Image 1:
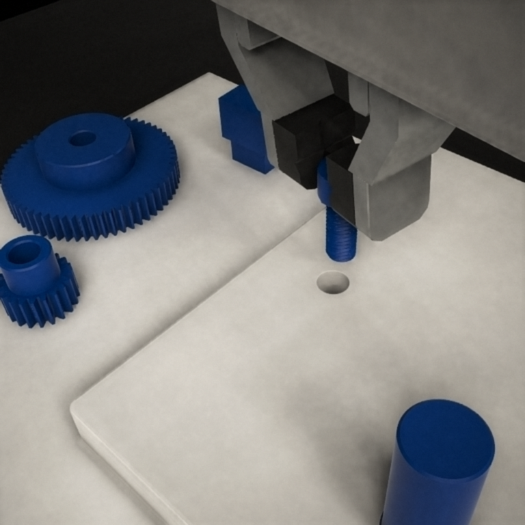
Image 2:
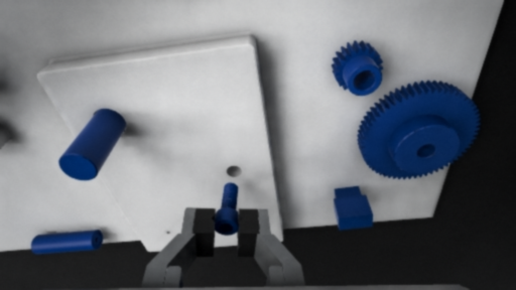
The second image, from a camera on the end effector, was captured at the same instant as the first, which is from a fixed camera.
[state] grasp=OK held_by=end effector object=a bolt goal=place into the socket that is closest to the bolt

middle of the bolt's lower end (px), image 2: [231, 187]
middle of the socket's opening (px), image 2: [234, 171]
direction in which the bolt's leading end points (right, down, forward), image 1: [0.06, 0.70, 0.71]

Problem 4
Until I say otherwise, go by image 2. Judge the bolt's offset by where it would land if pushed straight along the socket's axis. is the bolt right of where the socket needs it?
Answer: no
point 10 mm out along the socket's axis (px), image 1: [333, 256]
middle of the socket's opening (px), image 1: [333, 281]
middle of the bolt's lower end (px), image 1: [340, 251]

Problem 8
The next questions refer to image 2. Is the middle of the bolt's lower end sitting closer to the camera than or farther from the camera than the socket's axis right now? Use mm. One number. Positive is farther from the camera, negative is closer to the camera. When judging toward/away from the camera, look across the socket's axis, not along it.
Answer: 1.6

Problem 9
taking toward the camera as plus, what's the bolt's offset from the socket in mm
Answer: -1.6 mm
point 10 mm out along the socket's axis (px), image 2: [233, 183]
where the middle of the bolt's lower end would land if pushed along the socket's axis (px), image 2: [232, 173]
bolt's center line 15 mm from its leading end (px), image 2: [228, 207]

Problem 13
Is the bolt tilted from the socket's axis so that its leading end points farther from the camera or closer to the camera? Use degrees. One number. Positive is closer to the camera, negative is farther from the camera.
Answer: -1
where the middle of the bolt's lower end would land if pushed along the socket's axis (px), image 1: [339, 281]
